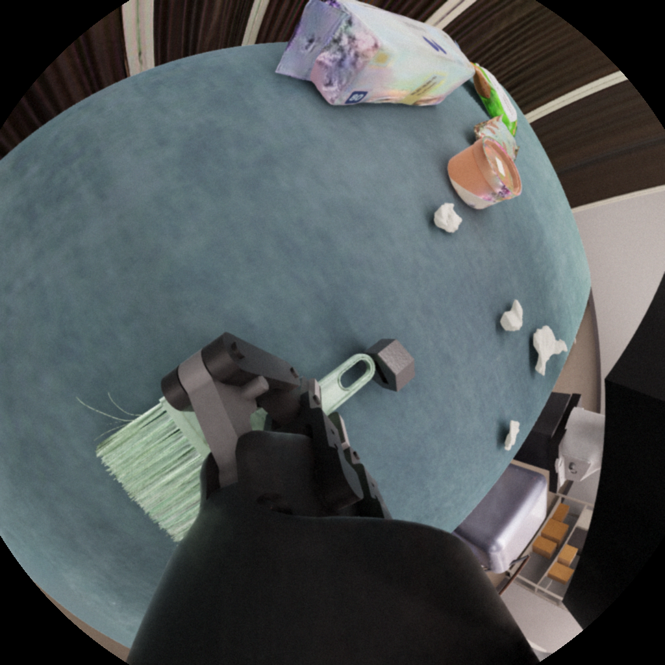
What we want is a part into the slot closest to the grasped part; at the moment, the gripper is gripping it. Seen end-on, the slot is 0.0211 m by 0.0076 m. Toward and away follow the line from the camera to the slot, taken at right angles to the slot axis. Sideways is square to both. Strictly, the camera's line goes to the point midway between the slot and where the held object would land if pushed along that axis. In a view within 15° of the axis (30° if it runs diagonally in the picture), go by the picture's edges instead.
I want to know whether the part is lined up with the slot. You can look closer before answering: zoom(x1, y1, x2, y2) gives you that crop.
zoom(300, 300, 400, 400)
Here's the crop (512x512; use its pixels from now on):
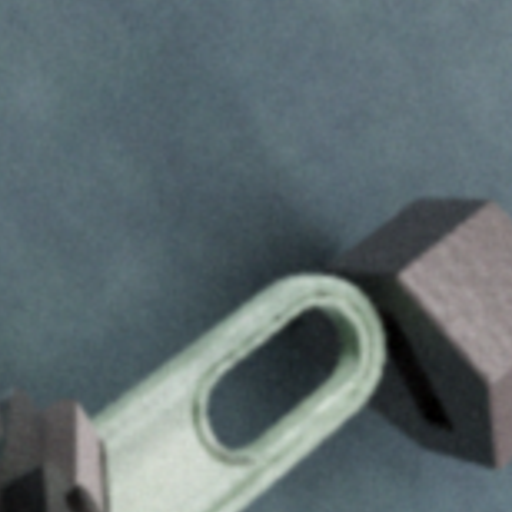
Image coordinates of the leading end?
(364, 306)
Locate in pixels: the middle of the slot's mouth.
(410, 369)
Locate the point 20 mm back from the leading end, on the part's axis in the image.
(257, 393)
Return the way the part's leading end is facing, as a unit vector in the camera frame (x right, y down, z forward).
[0.76, -0.54, 0.36]
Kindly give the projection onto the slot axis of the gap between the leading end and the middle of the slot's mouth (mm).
2
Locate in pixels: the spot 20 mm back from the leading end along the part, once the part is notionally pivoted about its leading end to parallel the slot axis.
(254, 390)
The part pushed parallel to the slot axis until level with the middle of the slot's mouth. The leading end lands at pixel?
(372, 300)
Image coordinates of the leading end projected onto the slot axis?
(402, 376)
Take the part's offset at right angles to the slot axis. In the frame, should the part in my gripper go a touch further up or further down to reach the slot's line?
down
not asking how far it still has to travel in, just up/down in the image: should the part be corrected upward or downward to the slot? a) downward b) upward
a
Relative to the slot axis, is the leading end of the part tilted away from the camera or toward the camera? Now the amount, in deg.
1° away
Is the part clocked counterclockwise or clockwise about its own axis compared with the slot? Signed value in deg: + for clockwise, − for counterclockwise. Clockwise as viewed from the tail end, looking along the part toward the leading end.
-2
